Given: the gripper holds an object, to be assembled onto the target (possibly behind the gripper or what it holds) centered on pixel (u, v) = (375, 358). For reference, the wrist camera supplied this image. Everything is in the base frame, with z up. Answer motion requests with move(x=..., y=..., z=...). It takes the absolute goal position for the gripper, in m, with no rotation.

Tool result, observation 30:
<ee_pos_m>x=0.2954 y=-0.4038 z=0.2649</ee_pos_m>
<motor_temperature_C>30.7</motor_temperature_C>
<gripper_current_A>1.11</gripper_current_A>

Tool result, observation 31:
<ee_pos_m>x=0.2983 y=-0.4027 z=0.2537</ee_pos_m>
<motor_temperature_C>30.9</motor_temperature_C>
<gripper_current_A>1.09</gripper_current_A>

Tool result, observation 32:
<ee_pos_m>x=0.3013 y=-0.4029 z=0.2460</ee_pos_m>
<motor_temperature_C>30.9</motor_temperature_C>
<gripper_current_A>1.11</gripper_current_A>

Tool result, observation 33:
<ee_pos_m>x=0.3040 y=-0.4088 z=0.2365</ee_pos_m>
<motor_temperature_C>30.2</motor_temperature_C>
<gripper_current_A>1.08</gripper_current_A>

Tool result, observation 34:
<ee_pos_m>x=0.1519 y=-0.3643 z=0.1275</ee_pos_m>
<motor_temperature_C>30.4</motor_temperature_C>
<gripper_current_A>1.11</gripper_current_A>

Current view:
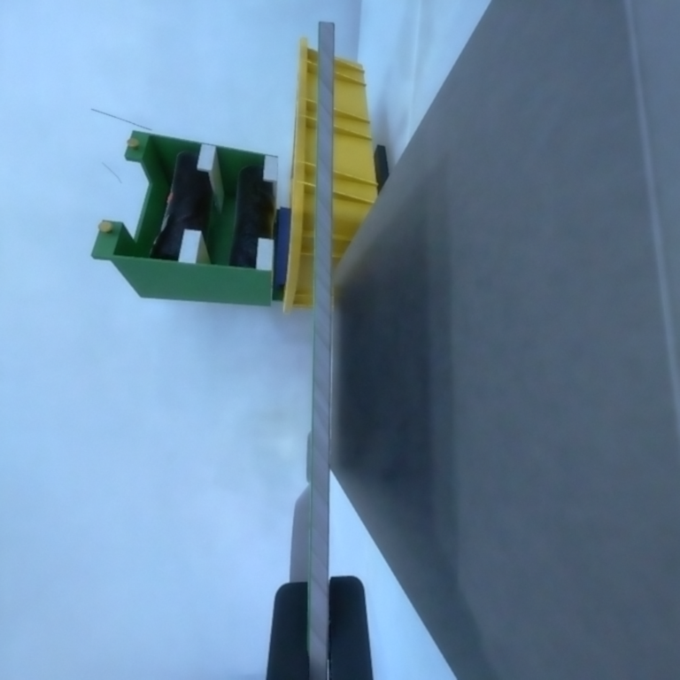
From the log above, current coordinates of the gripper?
x=0.1519 y=-0.3643 z=0.1275
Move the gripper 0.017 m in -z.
move(x=0.1519, y=-0.3643, z=0.1105)
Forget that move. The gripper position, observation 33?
x=0.3040 y=-0.4088 z=0.2365
